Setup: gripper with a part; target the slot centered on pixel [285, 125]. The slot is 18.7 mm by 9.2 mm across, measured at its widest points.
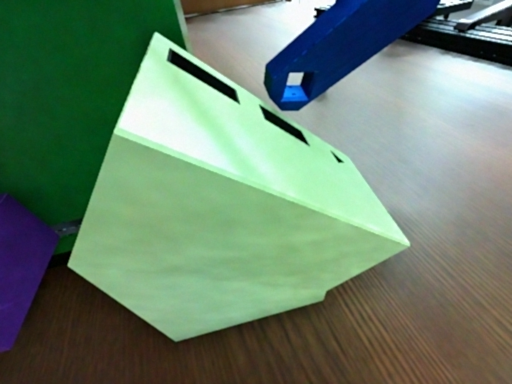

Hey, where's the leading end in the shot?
(272, 97)
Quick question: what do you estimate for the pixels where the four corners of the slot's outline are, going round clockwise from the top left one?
(260, 105), (300, 130), (308, 145), (266, 120)
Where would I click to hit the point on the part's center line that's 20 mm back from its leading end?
(323, 56)
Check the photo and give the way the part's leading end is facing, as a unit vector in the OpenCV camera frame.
[-0.77, 0.47, 0.42]
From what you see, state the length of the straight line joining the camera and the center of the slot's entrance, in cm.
8.0 cm
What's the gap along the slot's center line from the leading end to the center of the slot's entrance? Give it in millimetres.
2.2 mm
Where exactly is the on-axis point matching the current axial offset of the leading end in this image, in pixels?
(289, 120)
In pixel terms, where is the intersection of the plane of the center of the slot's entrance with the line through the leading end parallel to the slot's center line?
(268, 102)
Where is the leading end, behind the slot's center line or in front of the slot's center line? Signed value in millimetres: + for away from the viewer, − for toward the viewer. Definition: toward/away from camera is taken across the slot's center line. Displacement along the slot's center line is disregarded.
+9.0
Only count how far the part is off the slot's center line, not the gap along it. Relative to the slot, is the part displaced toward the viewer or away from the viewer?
Away from the viewer
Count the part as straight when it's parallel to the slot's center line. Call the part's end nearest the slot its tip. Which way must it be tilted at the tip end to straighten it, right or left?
right
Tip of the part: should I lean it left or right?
Right.
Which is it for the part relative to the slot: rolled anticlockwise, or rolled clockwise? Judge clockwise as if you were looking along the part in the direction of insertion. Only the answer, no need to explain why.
Anticlockwise
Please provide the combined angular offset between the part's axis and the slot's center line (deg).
15
